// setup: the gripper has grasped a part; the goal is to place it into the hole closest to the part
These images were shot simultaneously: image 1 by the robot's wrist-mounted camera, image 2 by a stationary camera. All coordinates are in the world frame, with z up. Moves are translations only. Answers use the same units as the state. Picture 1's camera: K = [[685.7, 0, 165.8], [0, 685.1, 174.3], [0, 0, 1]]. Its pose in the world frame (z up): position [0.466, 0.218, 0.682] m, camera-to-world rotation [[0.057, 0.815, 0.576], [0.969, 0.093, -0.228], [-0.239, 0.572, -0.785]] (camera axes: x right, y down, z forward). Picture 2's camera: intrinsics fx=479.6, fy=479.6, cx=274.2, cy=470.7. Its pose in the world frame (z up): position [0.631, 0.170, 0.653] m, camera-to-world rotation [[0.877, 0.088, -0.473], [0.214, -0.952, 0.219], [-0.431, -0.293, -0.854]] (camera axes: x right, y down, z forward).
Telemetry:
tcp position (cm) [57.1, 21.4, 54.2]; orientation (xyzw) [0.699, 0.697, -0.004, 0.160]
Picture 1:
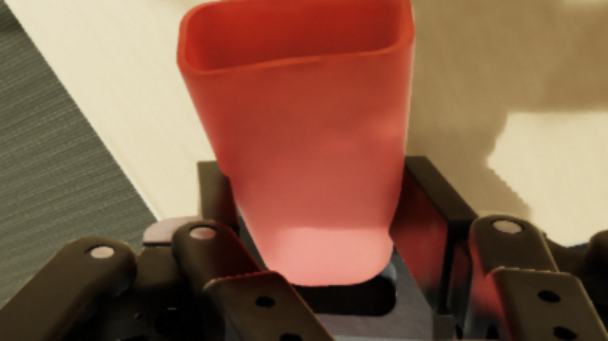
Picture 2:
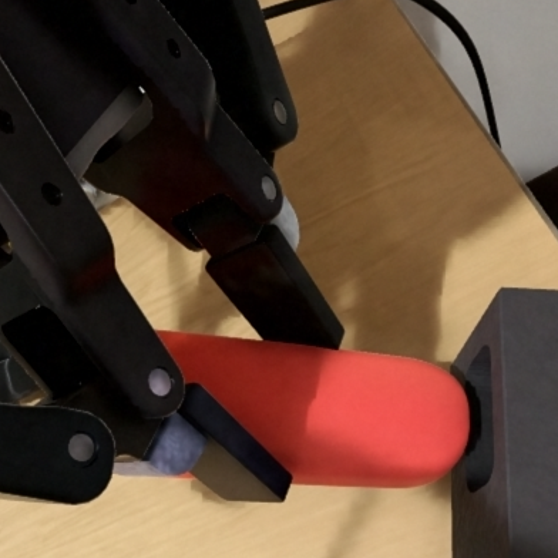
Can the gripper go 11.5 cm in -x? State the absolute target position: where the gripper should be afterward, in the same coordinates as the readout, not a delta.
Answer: [45.6, 21.4, 54.2]
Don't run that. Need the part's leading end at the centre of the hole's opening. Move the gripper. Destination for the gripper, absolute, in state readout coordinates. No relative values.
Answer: [57.5, 21.5, 54.6]
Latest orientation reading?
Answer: [0.699, 0.697, -0.004, 0.160]
